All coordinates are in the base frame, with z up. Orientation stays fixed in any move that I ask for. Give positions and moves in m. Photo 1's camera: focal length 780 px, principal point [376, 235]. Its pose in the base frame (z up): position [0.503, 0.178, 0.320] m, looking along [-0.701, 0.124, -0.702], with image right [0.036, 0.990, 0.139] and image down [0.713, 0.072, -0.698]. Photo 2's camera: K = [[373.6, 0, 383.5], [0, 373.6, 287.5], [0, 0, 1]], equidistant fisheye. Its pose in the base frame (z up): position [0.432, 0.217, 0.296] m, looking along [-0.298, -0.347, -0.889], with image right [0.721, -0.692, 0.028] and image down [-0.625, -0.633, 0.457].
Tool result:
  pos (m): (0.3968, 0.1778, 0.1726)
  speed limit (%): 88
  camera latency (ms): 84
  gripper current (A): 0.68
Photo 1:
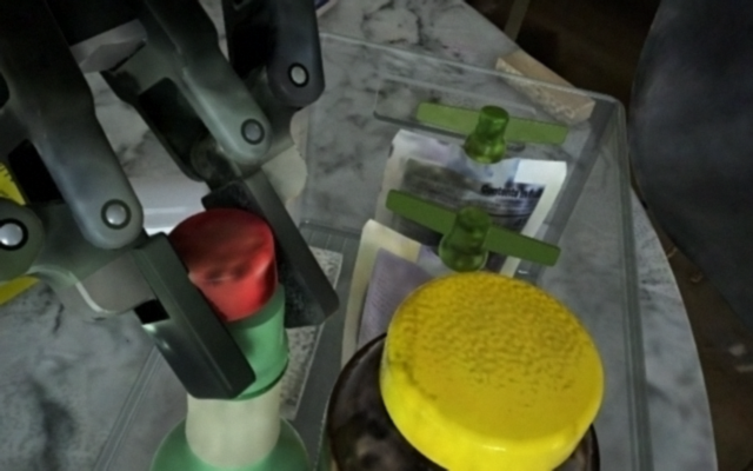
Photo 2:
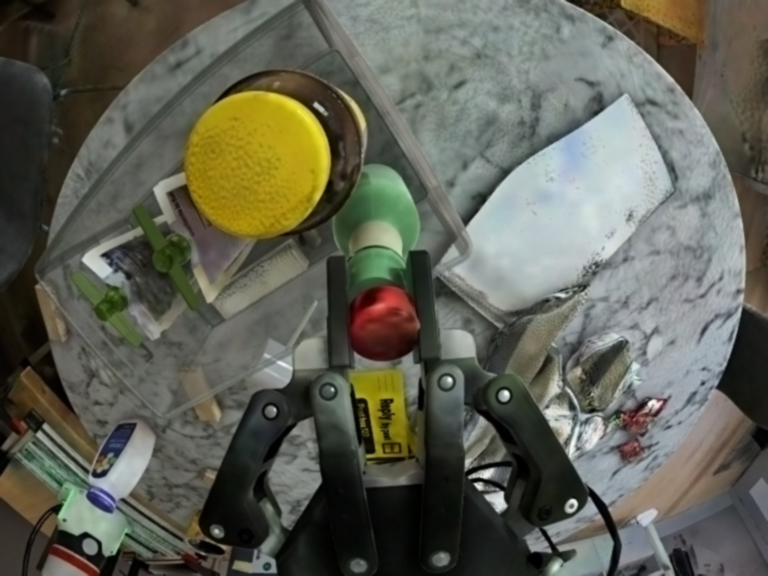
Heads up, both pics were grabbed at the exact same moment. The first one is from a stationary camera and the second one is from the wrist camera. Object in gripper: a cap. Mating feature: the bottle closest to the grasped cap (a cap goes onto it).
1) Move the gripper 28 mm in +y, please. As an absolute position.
(0.3968, 0.2058, 0.1726)

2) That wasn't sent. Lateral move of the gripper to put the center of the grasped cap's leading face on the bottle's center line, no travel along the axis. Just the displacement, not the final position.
(-0.0005, 0.0026, 0.0000)
